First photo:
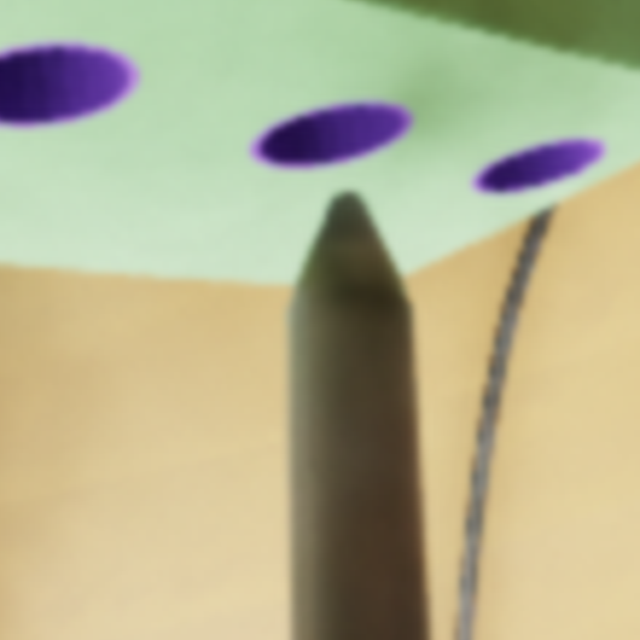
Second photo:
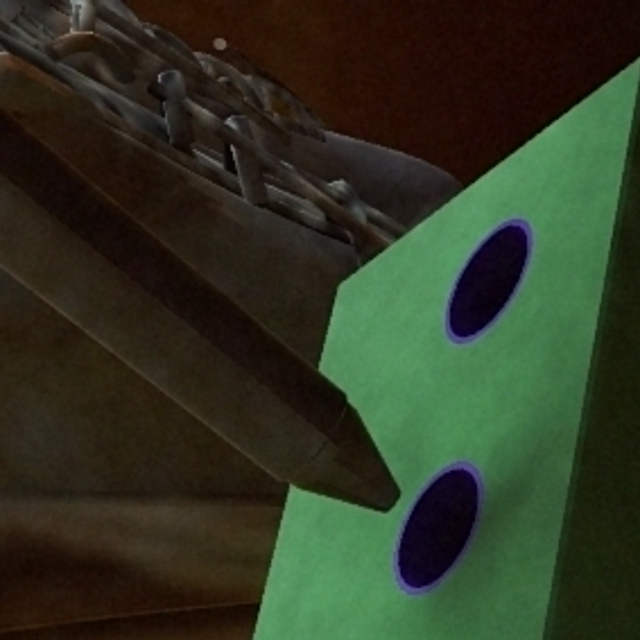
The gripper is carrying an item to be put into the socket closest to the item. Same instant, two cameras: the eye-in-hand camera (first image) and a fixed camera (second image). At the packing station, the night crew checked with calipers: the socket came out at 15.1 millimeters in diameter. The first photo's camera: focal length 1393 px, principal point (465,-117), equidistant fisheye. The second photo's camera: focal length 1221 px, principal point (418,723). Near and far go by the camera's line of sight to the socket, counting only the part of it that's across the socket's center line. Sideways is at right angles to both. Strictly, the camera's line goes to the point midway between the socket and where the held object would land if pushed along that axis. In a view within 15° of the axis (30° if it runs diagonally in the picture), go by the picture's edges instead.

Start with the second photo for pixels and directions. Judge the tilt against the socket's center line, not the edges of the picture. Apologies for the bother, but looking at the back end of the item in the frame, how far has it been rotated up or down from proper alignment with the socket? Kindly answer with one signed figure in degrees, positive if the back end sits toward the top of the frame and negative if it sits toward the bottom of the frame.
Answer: +11°
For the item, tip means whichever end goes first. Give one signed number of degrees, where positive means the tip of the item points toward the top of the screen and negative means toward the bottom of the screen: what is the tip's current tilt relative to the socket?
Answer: -11
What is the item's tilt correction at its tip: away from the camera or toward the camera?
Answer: The tip needs 8° away from the camera.
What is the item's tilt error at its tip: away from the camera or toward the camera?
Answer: The tip is off by 8° toward the camera.
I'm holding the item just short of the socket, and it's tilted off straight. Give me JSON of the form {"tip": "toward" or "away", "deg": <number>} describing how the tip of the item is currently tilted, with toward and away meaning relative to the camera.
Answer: {"tip": "toward", "deg": 8}
